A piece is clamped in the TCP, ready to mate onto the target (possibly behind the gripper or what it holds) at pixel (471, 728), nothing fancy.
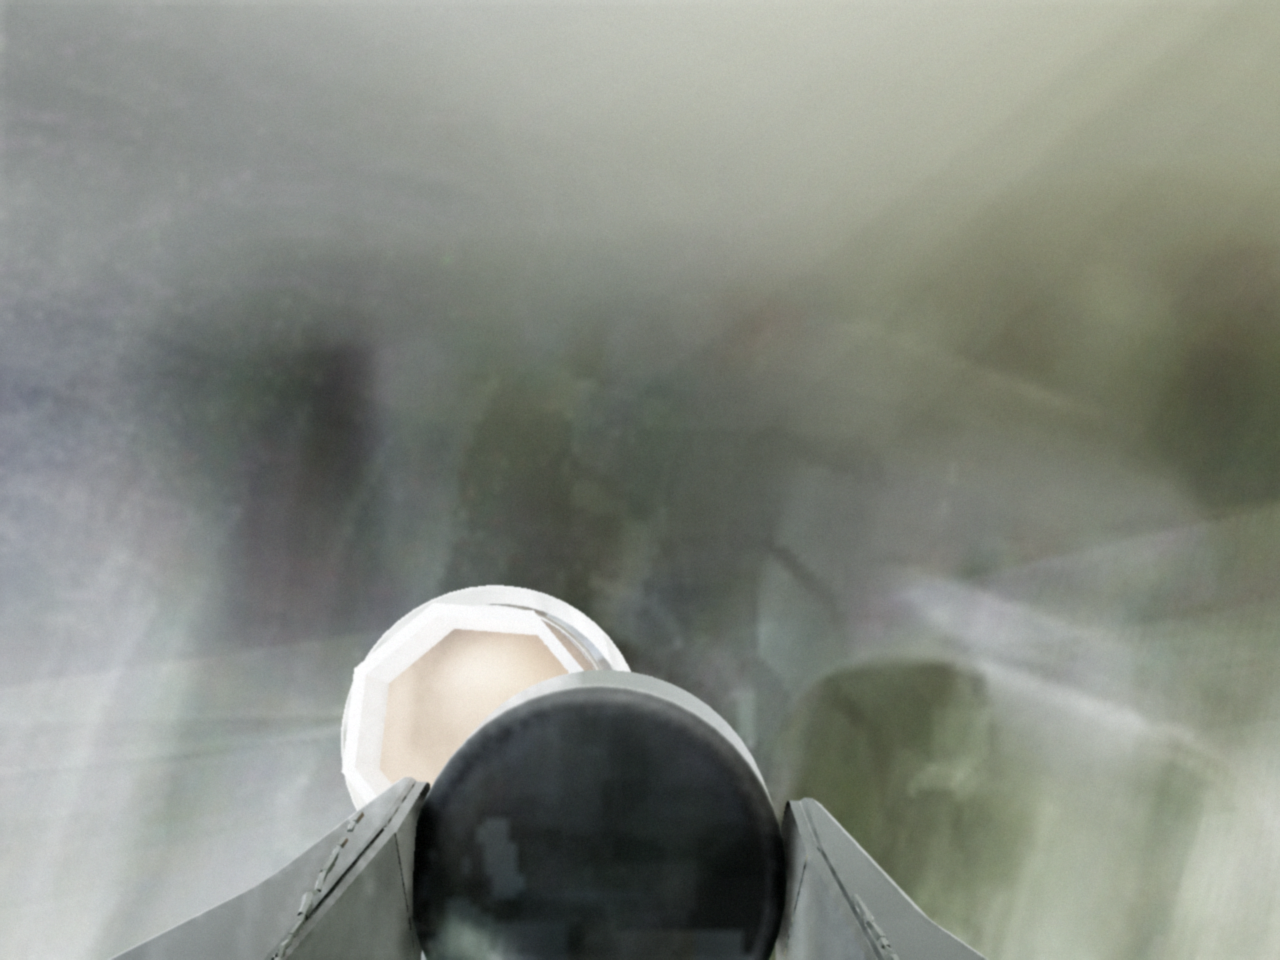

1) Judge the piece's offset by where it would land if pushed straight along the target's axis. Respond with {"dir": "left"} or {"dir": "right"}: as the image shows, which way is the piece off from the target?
{"dir": "right"}
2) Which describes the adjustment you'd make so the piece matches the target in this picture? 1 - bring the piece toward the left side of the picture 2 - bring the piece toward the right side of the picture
1
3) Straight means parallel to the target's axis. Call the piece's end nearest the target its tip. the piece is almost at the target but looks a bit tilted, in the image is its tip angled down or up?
its tip is angled up.
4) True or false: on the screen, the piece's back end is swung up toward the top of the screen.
False
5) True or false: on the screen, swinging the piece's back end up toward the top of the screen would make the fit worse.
False
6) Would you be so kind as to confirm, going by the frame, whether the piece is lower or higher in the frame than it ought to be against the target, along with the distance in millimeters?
Lower, 12.3 mm
